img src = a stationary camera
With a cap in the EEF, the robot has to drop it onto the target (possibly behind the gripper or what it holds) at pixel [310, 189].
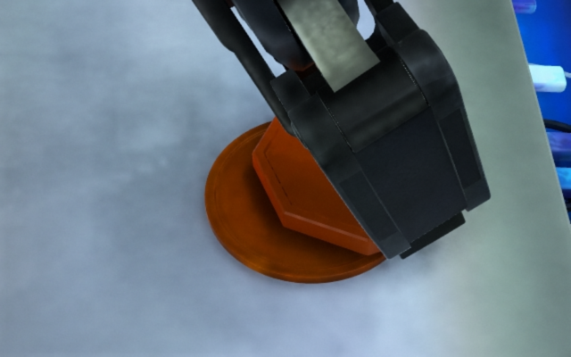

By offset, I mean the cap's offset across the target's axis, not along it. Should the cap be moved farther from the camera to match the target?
No

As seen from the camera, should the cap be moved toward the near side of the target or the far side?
near

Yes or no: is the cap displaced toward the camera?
No

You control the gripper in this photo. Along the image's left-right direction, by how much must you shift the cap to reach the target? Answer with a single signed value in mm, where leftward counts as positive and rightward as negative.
+15.5 mm
